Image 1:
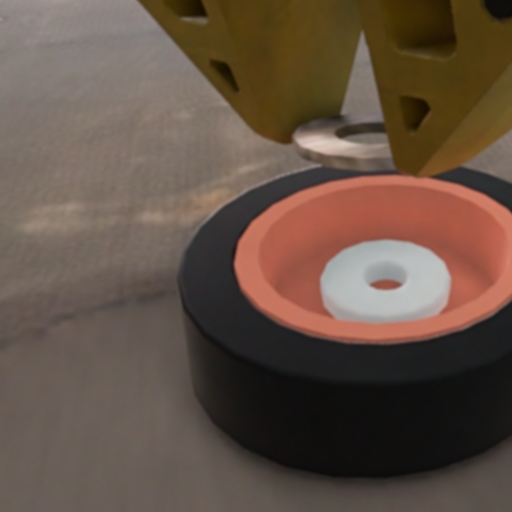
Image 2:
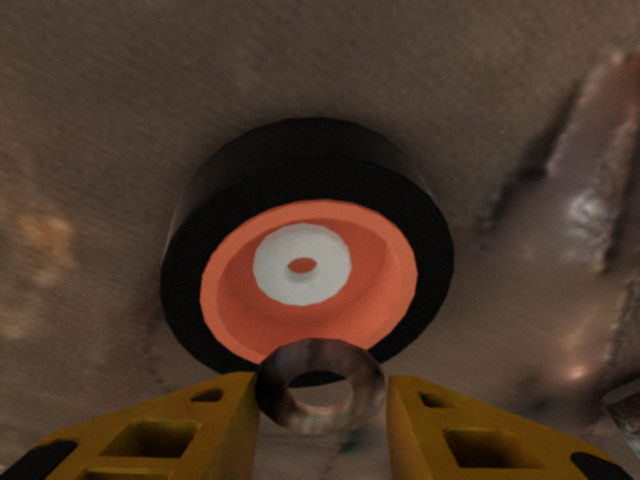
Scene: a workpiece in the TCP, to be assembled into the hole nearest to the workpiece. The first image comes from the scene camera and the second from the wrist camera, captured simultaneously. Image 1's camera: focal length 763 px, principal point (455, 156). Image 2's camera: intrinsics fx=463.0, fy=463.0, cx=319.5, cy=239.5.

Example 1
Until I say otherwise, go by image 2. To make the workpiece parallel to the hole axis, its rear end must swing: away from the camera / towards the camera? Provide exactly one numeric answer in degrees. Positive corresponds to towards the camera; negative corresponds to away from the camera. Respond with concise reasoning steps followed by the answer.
If it were straight, the workpiece would be seen about 55° from end-on
It's seen about 49° from end-on
Its rear end leans 55 - 49 = 6° towards the camera, so its leading end points away from the camera
Answer: -6
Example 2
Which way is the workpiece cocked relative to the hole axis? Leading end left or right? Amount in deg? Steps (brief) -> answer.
Leading end at (320, 385)
10 mm back along its center line: (319, 428)
If it were straight, that would be at (326, 431)
The difference has a component of 6.8 px left
At about 5.47 px/mm, that's 6.8 / 5.47 = 1.2 mm
Its rear end leans asin(1.2 / 10) = 7° that way, so its leading end points right
Answer: 7° right
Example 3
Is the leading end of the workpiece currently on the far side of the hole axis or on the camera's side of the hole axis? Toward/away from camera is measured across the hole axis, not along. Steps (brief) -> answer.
Image 2: leading end at (320, 385), hole at (309, 297)
Image 1: leading end at (375, 144), hole at (386, 243)
Let g be the gap along the axis, d the offset away from image 2's camera, and s the offset to the right in image 2
s ≈ -0.1 mm
In image 2 it looks 17.6 mm out along the axis: 0.71 g + 0.71 d = 17.6
In image 1 it looks 16.1 mm out along the axis: 0.83 g - 0.45 d - 0.34 s = 16.1
Solving: g = 21.3 mm, d = 3.5 mm
Answer: Far side
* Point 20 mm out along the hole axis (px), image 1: (388, 145)
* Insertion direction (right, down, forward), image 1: [-0.06, 0.88, 0.46]
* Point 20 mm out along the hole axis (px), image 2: (318, 368)
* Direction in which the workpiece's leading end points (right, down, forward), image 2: [0.02, -0.53, 0.85]
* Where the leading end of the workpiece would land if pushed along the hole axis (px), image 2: (310, 308)
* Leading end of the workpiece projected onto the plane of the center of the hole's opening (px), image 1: (373, 252)
